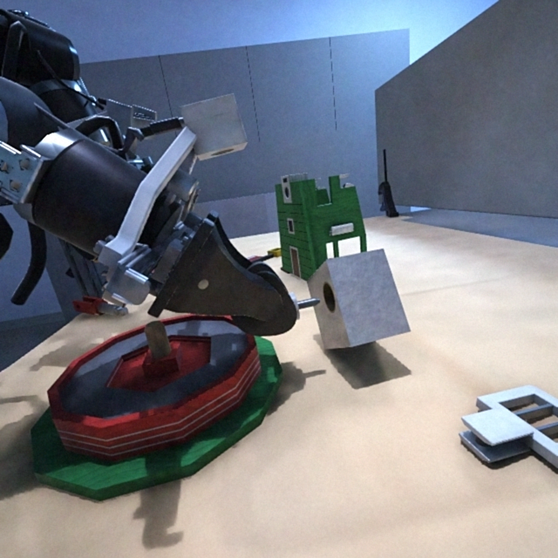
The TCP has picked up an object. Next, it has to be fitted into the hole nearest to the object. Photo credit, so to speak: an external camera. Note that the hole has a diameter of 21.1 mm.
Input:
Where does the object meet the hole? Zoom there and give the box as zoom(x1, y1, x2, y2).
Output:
zoom(270, 260, 370, 360)
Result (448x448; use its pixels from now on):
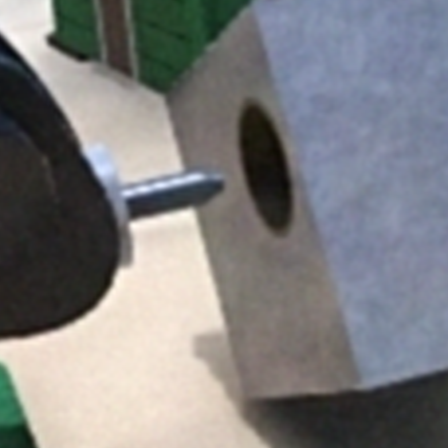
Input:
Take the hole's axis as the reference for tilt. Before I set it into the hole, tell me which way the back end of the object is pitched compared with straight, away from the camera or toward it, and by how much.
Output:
Away from the camera by 4.9°
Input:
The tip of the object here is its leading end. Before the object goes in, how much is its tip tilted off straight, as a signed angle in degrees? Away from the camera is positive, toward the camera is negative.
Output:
-4.9°
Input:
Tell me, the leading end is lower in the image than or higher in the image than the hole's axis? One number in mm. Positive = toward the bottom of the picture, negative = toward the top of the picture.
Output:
+0.9
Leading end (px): [222, 182]
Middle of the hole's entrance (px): [264, 167]
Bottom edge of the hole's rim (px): [279, 231]
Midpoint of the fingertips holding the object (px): [91, 245]
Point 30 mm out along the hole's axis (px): [87, 206]
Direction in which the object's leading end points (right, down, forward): [0.97, -0.21, 0.10]
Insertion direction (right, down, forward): [0.96, -0.19, 0.19]
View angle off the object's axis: 77.5 degrees
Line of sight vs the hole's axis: 70.8 degrees
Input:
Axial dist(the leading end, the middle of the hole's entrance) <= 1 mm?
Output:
No
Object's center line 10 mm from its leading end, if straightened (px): [163, 195]
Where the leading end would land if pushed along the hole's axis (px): [270, 172]
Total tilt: 4.9 degrees
